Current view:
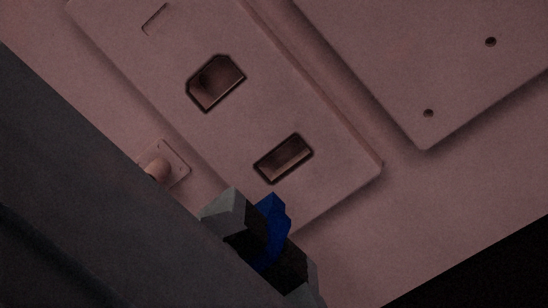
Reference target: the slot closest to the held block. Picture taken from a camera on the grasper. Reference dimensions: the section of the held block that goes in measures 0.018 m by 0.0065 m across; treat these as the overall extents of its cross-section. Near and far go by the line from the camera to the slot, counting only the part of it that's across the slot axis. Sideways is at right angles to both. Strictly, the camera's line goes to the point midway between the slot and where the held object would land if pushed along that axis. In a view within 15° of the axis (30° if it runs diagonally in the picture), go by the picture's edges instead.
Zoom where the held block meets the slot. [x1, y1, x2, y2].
[140, 70, 330, 260]
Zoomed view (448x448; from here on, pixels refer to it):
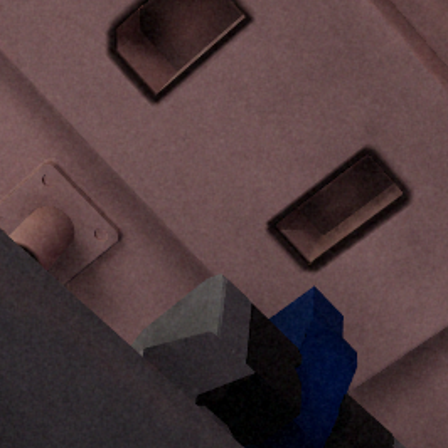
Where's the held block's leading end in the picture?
(281, 335)
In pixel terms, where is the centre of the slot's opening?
(337, 211)
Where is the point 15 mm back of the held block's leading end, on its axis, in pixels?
(274, 398)
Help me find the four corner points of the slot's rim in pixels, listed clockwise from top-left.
(272, 226), (367, 153), (404, 195), (308, 266)
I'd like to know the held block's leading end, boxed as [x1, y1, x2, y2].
[218, 285, 344, 383]
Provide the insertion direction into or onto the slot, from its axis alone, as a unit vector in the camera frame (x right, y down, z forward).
[0.21, -0.40, 0.89]
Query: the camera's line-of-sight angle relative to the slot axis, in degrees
27
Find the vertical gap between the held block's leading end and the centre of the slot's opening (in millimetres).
27.4
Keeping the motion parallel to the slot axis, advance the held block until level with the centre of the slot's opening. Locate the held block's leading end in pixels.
(321, 249)
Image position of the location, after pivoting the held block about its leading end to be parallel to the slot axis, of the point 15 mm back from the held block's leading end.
(254, 391)
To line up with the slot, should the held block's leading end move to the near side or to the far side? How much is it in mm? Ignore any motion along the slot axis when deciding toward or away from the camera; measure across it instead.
7.3 mm to the near side
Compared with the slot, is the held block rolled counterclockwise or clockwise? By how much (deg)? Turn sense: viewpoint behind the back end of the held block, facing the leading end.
2° clockwise
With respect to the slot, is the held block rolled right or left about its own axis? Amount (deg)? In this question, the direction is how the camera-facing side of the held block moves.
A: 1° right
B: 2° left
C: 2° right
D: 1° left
C
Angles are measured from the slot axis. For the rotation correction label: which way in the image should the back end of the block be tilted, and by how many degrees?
Left, 11°
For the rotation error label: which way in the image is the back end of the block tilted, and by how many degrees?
Right, 11°
